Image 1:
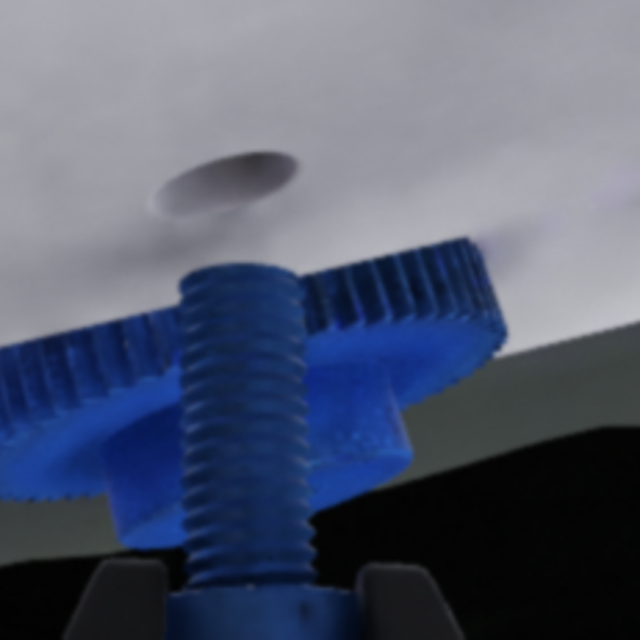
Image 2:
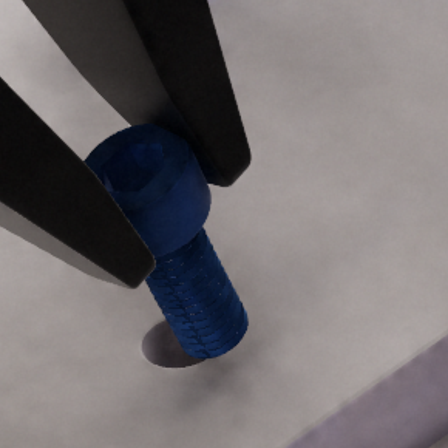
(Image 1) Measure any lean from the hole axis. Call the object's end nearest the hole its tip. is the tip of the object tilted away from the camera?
yes

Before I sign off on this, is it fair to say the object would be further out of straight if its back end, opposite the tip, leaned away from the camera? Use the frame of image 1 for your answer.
No

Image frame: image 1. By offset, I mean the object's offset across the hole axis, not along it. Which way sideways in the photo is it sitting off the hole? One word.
left

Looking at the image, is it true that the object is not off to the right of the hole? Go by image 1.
Yes

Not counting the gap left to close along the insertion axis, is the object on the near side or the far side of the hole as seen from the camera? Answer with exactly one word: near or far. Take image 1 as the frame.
far

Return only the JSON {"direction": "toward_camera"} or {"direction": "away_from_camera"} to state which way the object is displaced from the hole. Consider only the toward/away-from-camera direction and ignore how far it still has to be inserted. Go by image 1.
{"direction": "away_from_camera"}

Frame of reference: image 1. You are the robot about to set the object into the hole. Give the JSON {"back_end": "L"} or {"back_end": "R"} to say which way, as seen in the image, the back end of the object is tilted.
{"back_end": "L"}
